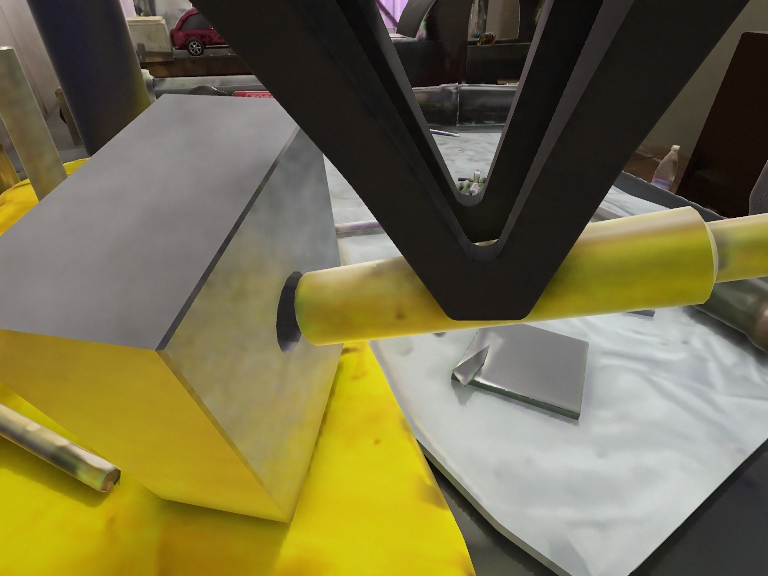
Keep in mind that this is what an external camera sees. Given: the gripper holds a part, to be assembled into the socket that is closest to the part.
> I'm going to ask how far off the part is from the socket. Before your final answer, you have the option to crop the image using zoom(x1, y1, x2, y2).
zoom(250, 190, 440, 380)
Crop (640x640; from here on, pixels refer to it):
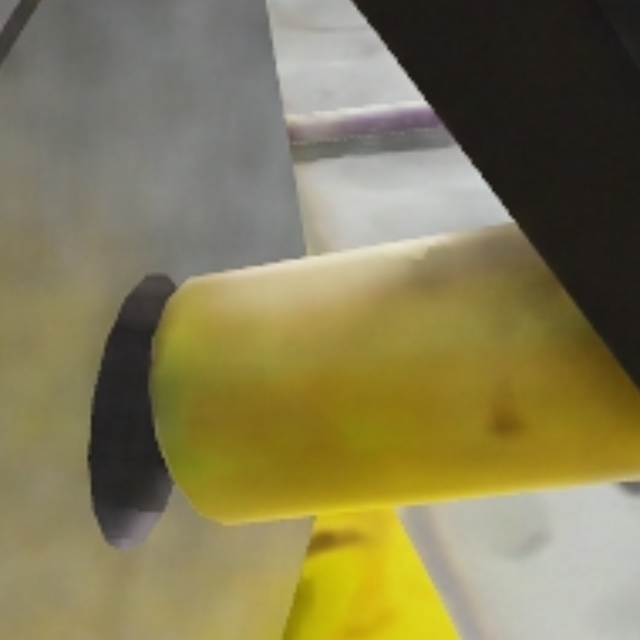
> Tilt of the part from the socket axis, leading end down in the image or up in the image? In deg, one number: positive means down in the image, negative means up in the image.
+12.9
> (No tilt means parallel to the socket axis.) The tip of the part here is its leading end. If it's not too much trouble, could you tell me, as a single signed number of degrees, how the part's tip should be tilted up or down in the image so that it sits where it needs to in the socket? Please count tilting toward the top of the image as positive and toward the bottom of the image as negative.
+12.9°
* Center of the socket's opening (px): (145, 411)
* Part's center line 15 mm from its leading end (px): (409, 372)
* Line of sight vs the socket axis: 70.0°
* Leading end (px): (211, 400)
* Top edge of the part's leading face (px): (202, 278)
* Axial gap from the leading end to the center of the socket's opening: 4 mm
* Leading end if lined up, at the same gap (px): (201, 418)
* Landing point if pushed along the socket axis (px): (156, 393)
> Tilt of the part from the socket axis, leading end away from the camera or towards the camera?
Away
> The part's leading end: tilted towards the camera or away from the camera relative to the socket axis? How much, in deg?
12.1° away
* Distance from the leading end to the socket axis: 2 mm
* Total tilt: 17.6°
